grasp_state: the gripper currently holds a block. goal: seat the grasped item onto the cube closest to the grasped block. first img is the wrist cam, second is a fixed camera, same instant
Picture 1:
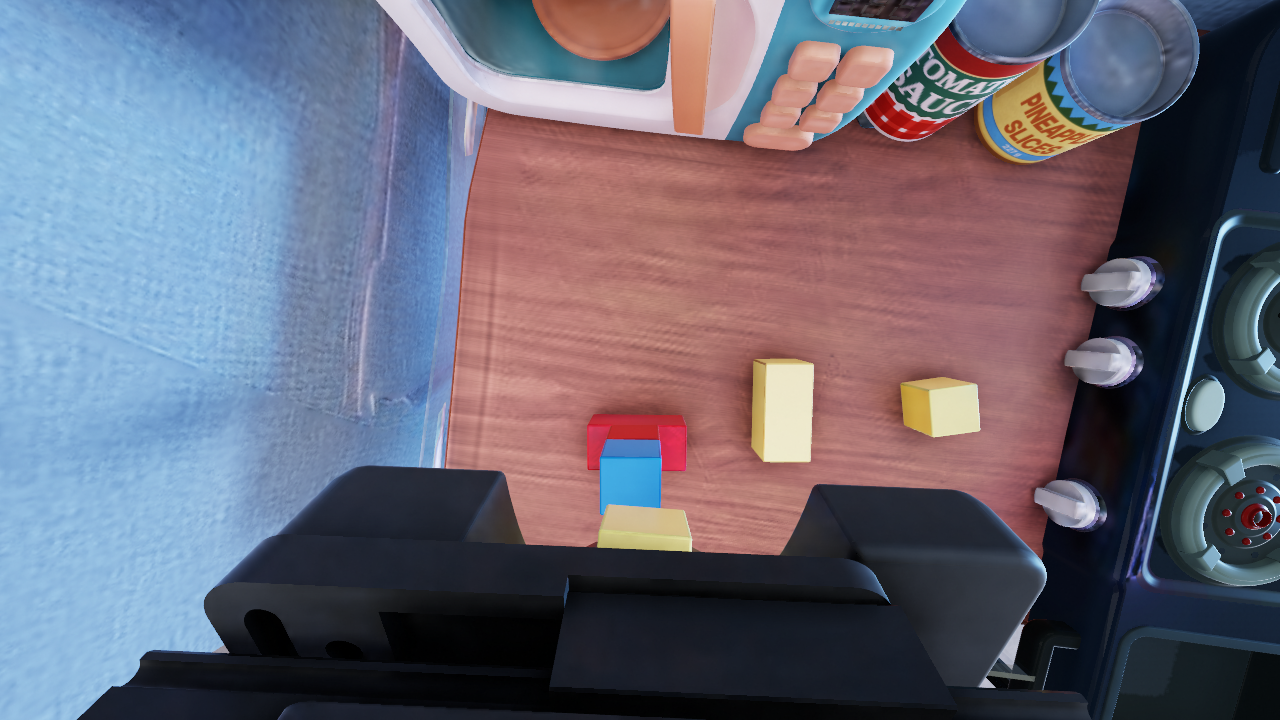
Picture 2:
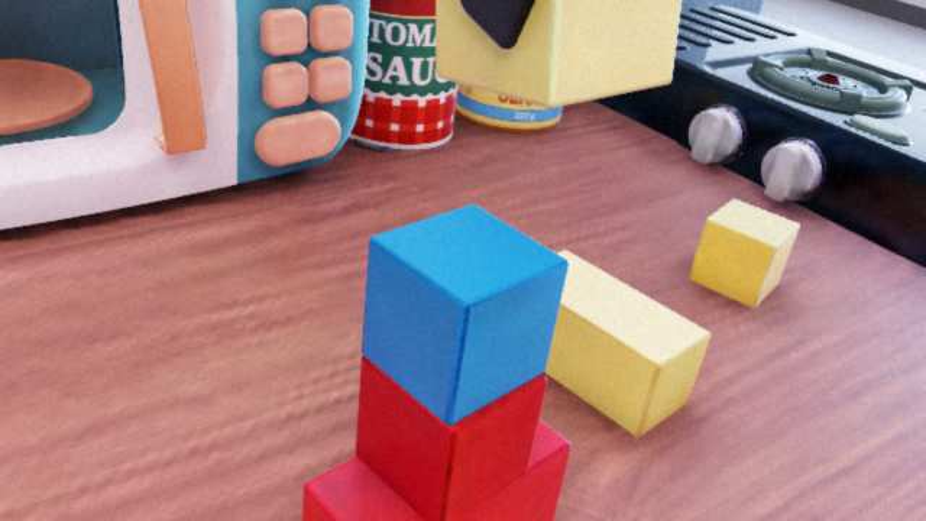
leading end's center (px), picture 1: [642, 544]
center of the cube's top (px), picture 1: [630, 486]
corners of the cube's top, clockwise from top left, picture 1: [599, 456], [662, 457], [660, 517], [598, 516]
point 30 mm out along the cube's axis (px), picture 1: [627, 517]
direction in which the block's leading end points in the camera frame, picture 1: [0.01, 0.06, 1.00]
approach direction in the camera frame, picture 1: [0.01, -0.10, 1.00]
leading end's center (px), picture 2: [552, 81]
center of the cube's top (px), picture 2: [470, 248]
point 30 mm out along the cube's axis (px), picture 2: [491, 103]
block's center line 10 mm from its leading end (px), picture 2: [556, 21]
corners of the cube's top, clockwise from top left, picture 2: [366, 235], [473, 201], [573, 260], [465, 306]
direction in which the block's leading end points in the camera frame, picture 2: [-0.02, 0.91, 0.41]
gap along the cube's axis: 35.9 mm
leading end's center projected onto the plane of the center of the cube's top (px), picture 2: [520, 257]
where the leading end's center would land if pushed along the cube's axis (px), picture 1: [643, 503]
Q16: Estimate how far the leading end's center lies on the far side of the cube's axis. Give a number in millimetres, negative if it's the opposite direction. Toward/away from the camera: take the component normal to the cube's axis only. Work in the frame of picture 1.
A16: 7.7
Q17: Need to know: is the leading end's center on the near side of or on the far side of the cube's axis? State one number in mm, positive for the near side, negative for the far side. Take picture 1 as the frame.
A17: -7.7
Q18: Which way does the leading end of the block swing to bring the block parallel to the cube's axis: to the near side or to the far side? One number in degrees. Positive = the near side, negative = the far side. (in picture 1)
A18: 9
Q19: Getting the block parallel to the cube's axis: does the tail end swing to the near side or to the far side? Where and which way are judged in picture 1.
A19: far side
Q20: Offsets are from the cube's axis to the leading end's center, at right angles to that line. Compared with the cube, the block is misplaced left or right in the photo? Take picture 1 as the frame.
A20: Right
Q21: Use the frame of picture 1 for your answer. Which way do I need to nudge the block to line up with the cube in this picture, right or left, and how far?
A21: Left, 6.3 mm
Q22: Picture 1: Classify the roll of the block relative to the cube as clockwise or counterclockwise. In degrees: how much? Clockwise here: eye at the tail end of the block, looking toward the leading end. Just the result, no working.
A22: clockwise, 3°
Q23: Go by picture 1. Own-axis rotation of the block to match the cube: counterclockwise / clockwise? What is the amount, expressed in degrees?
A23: counterclockwise, 3°
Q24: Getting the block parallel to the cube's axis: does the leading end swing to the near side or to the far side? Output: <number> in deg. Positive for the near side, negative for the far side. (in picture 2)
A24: -6
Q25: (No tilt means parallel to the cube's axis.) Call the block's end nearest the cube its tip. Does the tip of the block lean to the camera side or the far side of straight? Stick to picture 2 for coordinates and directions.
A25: It leans to the camera side, by 6°.
